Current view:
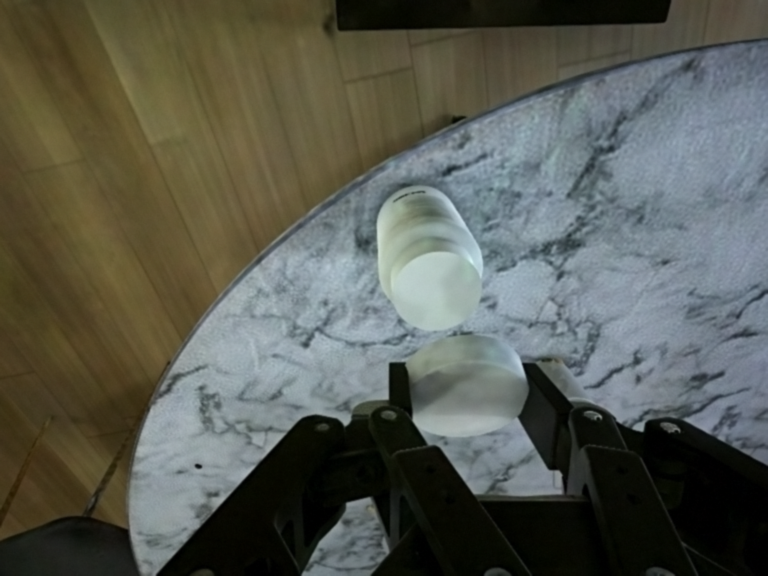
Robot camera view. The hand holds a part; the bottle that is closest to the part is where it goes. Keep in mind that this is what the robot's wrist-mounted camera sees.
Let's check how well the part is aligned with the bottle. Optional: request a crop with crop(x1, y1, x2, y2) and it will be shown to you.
crop(310, 230, 600, 520)
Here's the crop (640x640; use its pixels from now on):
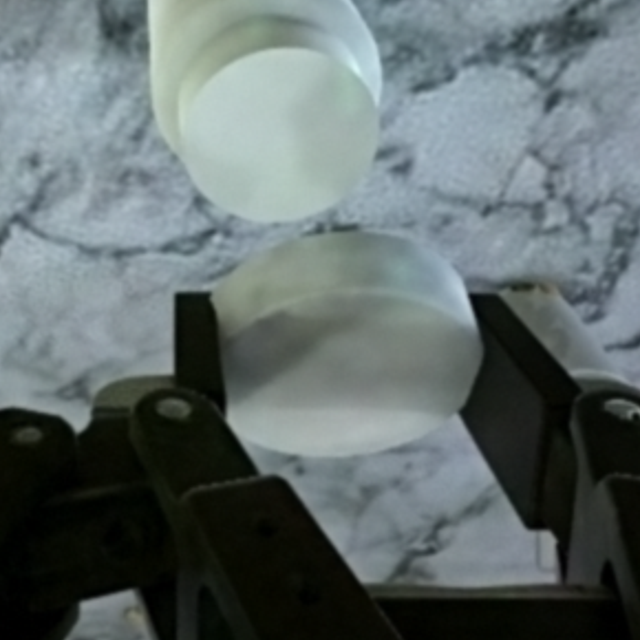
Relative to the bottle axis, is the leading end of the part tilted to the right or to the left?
right
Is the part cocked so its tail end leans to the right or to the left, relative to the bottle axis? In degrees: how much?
left, 4 deg
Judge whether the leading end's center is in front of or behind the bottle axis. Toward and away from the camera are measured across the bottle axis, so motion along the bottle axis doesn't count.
behind
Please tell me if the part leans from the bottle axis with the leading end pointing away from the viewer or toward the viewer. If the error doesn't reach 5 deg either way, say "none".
toward
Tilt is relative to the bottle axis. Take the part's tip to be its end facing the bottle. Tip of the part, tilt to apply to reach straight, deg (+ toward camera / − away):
-10°
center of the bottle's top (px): (280, 139)
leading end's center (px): (332, 321)
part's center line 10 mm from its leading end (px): (342, 368)
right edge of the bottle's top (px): (378, 110)
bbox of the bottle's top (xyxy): [181, 48, 380, 222]
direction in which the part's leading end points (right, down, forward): [-0.01, -0.63, 0.78]
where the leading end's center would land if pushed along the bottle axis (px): (300, 210)
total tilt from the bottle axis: 11 deg
